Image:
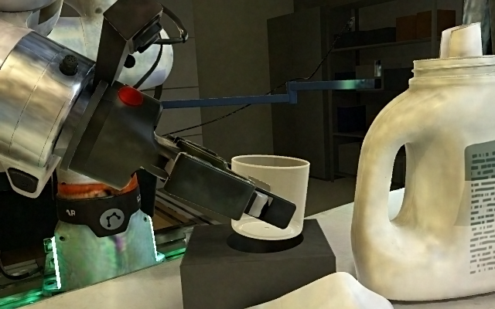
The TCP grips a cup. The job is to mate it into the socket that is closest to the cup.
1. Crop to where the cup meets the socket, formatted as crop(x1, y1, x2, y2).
crop(190, 150, 330, 290)
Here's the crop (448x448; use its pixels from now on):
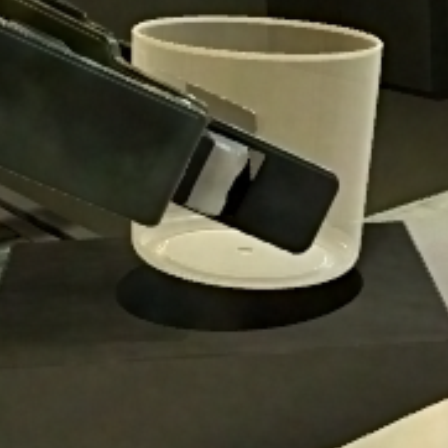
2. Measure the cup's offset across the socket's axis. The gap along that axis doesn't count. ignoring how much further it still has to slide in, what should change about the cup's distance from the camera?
make it closer
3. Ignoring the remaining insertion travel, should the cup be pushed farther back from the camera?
No.
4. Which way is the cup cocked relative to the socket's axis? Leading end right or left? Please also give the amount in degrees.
Left, 6°
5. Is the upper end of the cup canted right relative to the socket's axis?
Yes
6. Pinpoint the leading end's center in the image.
[244, 256]
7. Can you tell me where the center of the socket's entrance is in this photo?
[238, 284]
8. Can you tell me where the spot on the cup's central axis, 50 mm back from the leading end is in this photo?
[255, 70]
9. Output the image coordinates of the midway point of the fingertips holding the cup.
[297, 188]
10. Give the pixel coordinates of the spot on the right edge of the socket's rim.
[362, 278]
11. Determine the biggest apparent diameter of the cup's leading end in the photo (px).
218 px
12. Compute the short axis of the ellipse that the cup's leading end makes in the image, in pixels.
65 px
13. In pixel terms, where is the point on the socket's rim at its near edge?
[240, 331]
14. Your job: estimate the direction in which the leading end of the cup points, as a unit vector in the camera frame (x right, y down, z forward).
[-0.05, 0.99, 0.13]
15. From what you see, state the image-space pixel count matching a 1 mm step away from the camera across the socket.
1.3
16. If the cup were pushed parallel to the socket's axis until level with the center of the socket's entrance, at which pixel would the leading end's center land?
[245, 277]
